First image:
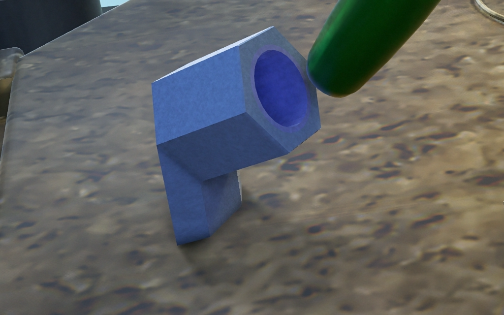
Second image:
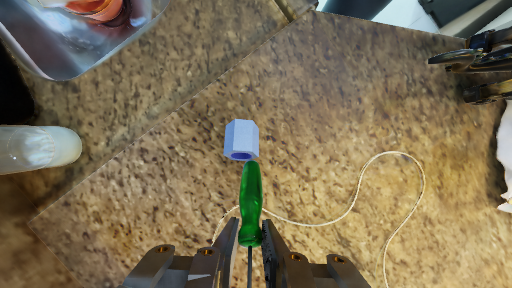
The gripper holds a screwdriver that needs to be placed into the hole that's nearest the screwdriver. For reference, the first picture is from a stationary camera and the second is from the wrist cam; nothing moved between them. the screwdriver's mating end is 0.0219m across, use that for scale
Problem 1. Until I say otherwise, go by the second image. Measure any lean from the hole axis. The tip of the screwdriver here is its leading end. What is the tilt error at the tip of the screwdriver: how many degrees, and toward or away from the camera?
27° away from the camera
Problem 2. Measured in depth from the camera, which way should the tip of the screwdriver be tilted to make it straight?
Toward the camera
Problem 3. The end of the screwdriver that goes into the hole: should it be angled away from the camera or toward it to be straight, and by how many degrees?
Toward the camera, 27°
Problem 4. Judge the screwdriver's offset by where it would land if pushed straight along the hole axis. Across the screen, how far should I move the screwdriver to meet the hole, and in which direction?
12.3 mm to the left
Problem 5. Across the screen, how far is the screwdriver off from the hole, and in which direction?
12.3 mm to the right
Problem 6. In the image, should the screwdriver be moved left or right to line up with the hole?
Left
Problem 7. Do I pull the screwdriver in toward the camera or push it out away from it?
Pull it in toward the camera, 5.9 mm.
